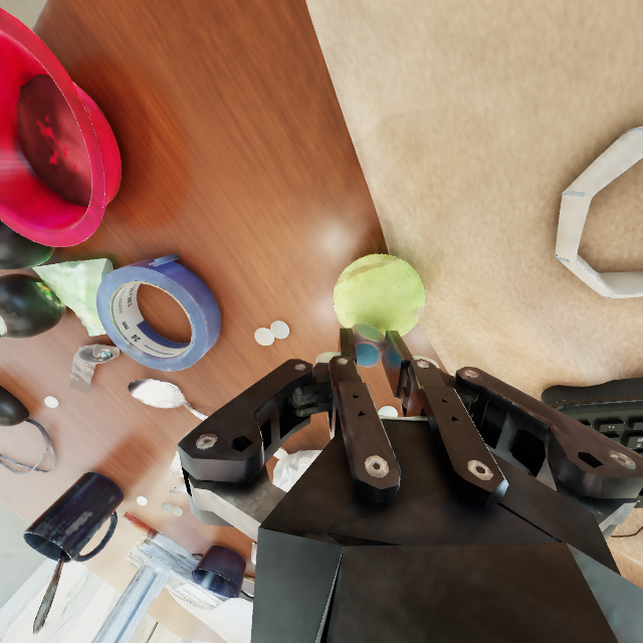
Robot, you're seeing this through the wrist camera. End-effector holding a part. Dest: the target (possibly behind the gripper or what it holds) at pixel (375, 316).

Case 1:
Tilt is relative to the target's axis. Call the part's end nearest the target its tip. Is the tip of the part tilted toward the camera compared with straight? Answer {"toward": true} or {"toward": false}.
{"toward": false}
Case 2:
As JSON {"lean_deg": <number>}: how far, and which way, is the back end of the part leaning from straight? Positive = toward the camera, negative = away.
{"lean_deg": 3}
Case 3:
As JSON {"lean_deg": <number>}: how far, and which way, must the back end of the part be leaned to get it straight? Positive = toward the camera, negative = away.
{"lean_deg": -3}
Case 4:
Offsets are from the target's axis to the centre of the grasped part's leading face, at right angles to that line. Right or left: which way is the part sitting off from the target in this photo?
left
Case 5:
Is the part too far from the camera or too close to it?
Too far from the camera, by 12.6 mm.
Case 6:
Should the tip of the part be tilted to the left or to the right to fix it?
The tip should be tilted to the right.
